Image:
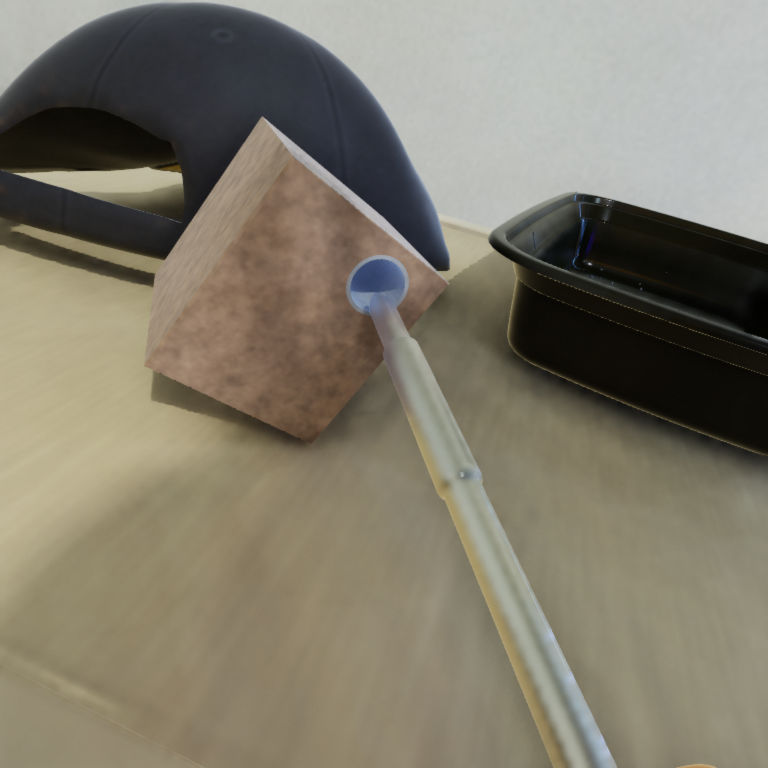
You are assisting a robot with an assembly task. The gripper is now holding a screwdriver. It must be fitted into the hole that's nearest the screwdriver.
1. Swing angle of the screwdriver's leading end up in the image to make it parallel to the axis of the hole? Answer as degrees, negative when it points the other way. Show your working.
Leading end at (375, 294)
50 mm back along its center line: (446, 453)
If it were straight, that would be at (461, 418)
The difference has a component of 35.5 px down in the image
At about 4.69 px/mm, that's 35.5 / 4.69 = 7.6 mm
Its tail end leans asin(7.6 / 50) = 9° that way, so its leading end points up in the image
So: -9

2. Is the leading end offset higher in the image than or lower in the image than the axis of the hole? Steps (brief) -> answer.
Leading end at (375, 294), hole at (378, 286)
Gap along the axis ≈ 0.7 mm
Pushed straight in, it lands at (374, 293)
Its miss has a component of 6.2 px down in the image
Scale that way ≈ 3.93 px/mm
Offset = 6.2 / 3.93 = 1.6 mm
So: lower

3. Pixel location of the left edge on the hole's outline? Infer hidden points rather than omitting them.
(350, 289)

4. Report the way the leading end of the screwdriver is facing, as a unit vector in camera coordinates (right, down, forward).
[-0.25, -0.66, 0.71]

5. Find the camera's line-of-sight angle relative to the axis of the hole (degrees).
28
